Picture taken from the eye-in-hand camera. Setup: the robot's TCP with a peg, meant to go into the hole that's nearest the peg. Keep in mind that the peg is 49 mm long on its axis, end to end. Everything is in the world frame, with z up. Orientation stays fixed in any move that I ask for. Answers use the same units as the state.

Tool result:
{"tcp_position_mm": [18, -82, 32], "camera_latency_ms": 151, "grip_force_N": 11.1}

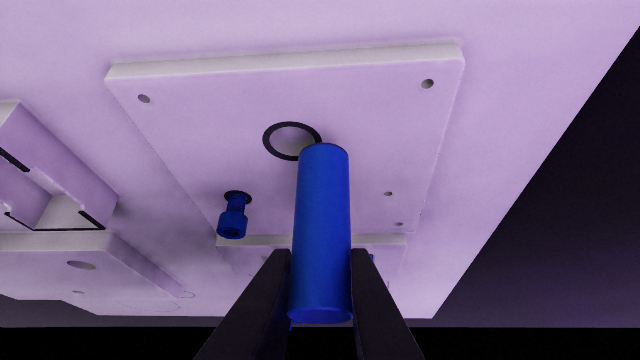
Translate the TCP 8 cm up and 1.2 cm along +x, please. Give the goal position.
[30, -82, 112]
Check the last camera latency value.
151 ms
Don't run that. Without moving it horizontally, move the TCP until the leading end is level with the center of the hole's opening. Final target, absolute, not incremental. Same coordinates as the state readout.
[18, -82, 17]
